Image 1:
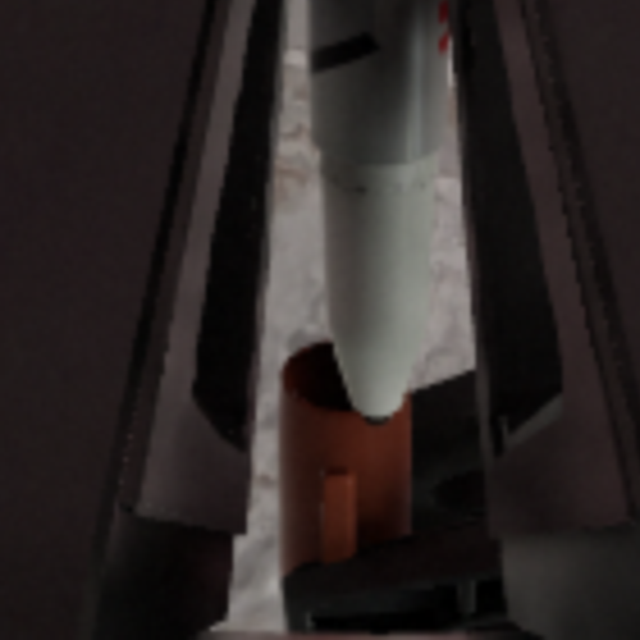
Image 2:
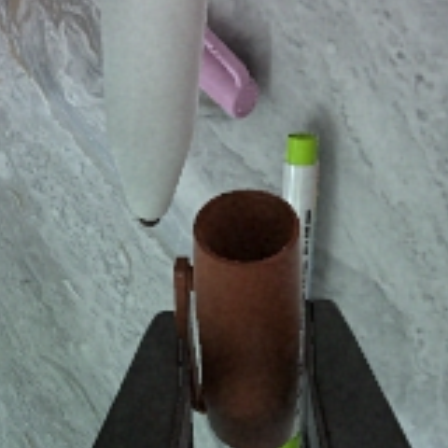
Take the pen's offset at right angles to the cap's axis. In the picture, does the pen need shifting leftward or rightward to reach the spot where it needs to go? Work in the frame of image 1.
It needs shifting leftward.
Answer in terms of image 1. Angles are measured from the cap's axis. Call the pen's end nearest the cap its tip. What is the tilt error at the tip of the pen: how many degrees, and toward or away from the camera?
6° toward the camera
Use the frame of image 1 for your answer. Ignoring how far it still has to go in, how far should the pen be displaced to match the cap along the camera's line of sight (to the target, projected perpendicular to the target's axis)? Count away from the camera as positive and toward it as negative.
+9.2 mm
